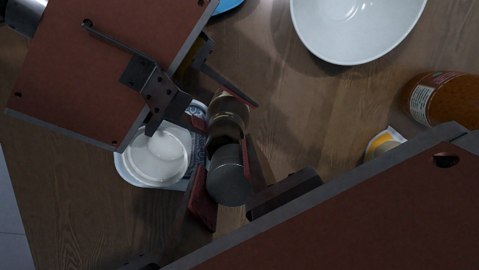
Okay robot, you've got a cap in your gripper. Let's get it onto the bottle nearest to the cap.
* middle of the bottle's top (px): [223, 150]
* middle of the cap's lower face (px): [233, 165]
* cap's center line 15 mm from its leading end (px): [232, 176]
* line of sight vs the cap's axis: 27°
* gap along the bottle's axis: 5.8 mm
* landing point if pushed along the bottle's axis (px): [233, 161]
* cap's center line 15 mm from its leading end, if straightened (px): [233, 176]

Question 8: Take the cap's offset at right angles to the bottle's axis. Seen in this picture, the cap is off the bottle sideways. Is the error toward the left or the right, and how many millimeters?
Toward the right, 8.0 mm

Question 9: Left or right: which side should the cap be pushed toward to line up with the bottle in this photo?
left

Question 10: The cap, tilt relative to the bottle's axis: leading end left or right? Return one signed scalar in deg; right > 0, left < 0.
+1

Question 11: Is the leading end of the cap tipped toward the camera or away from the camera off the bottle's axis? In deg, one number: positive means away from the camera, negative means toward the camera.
+2

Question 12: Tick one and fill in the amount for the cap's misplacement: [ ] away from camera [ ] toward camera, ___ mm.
Away from camera, 7.5 mm

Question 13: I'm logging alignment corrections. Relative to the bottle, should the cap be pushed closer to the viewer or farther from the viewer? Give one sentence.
It should be pushed closer to the viewer.
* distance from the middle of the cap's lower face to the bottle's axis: 11.0 mm
